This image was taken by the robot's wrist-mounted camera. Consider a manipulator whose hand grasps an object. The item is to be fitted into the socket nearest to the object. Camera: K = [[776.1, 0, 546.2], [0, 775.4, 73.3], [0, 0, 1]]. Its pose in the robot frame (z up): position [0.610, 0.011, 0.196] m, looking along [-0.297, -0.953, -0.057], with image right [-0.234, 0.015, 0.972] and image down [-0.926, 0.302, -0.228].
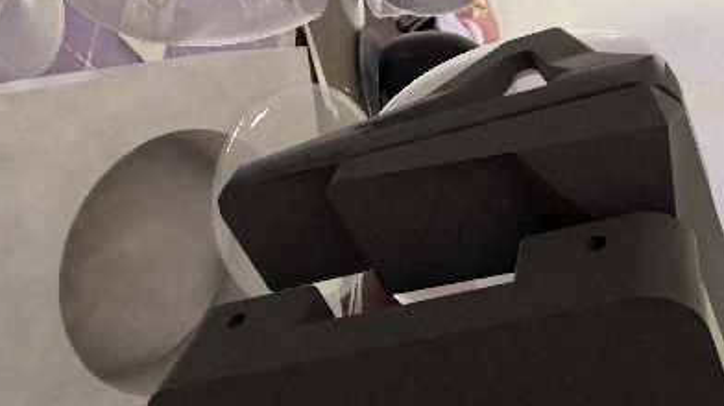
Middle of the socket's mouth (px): [192, 258]
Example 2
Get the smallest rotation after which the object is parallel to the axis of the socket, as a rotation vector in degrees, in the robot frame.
[0, -3, 2]
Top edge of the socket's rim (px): [216, 130]
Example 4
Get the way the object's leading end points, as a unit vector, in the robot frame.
[-0.02, -0.46, -0.89]
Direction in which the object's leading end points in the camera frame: [-0.86, 0.09, 0.50]
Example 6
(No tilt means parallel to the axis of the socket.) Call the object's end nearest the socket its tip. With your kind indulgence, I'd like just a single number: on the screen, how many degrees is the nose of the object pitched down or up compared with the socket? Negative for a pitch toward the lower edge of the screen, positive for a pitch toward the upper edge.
-3°
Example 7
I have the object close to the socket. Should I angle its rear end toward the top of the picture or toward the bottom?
Bottom
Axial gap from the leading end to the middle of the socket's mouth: 8.5 mm
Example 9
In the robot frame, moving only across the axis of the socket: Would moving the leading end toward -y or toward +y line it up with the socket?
+y
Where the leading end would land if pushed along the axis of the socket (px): [288, 194]
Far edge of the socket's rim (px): [290, 263]
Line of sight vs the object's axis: 43°
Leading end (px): [309, 195]
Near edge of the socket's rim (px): [62, 253]
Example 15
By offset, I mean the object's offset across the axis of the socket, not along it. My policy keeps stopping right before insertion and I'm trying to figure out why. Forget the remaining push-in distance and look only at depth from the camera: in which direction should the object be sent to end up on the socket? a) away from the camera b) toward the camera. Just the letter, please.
b
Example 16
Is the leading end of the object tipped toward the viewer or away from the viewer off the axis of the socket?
Away
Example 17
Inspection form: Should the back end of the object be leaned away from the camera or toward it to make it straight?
The back end should be leaned 2° away from the camera.
